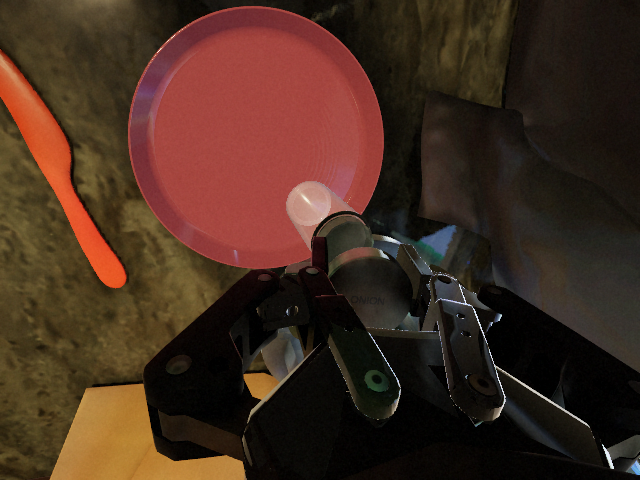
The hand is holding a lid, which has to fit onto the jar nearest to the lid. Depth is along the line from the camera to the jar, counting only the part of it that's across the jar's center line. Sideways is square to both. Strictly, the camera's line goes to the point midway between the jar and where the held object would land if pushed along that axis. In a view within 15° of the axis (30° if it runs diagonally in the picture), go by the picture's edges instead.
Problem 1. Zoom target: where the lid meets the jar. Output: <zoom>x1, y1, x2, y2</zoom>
<zoom>230, 200, 450, 420</zoom>
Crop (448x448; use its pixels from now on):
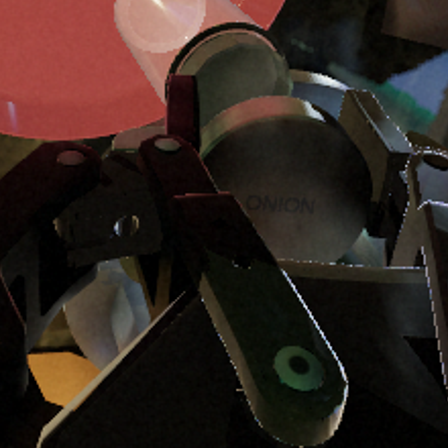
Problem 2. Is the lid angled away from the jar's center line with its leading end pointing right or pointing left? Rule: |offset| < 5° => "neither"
Right
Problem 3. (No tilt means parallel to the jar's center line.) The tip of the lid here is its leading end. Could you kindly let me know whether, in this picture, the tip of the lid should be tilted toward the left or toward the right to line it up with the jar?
The tip should be tilted toward the left.
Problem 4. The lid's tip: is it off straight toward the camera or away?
Away, by 16.3°.
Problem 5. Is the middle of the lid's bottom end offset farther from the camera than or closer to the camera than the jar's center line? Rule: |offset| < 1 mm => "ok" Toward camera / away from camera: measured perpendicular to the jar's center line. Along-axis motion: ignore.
Closer
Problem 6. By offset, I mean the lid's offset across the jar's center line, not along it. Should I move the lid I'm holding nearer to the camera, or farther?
I should move it farther.
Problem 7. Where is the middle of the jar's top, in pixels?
(239, 97)
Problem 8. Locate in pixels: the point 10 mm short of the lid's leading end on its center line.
(277, 197)
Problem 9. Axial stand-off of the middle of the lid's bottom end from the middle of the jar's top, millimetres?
45.9 mm
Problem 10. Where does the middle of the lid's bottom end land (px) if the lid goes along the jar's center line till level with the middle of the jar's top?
(206, 96)
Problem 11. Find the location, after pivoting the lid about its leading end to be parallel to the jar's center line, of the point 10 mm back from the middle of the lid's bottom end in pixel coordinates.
(289, 201)
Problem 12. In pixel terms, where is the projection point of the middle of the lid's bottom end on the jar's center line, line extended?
(309, 177)
